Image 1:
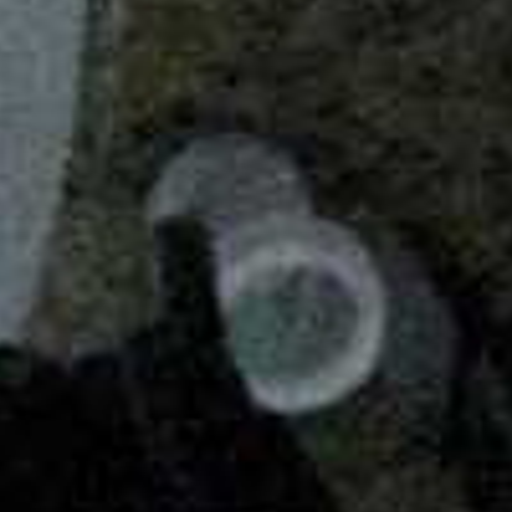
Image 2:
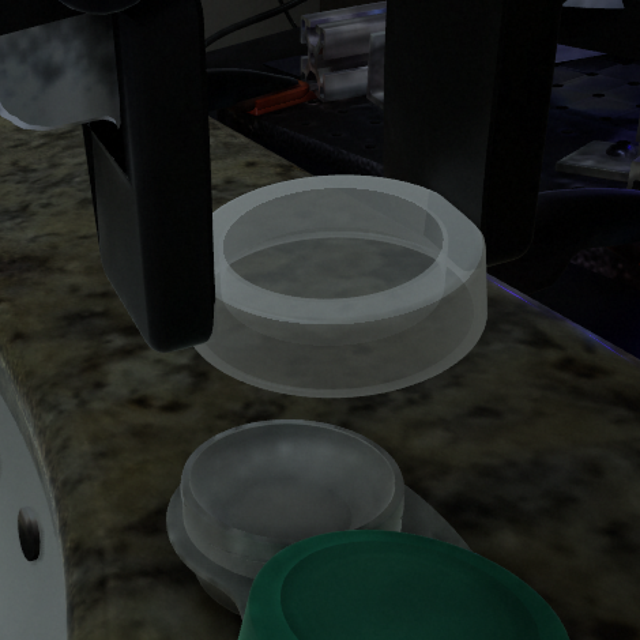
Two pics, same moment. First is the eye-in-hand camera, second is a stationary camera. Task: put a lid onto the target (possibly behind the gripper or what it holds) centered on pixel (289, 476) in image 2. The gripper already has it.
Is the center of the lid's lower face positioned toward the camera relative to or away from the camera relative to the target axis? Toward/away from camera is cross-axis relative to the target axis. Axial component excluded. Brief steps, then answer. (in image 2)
Image 2: leading end at (329, 308), target at (289, 476)
Image 1: leading end at (282, 303), target at (236, 227)
Let g be the gap along the axis, d the offset away from image 2's camera, and s the offset to the right in image 2
s ≈ 4.2 mm
In image 2 it looks 18.6 mm out along the axis: 0.81 g + 0.59 d - 0.01 s = 18.6
In image 1 it looks -0.5 mm across the axis (right is positive): 0.83 d + 0.55 s = -0.5
Solving: g = 25.5 mm, d = -3.4 mm
So: toward
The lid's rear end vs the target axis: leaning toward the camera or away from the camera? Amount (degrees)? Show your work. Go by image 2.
If it were straight, the lid would be seen about 62° from end-on
It's seen about 55° from end-on
Its rear end leans 62 - 55 = 7° toward the camera, so its leading end points away from the camera
So: 7 degrees toward
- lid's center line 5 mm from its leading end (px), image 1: (288, 318)
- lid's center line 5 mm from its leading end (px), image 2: (329, 270)
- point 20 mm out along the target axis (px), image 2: (290, 337)
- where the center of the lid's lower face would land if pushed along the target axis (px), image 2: (324, 494)
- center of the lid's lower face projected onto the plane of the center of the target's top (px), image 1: (249, 252)
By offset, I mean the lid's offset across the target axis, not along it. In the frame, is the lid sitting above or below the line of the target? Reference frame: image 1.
Below
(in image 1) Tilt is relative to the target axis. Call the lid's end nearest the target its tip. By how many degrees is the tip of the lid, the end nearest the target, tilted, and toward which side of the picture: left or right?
4° to the right
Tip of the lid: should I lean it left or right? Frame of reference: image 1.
Left.
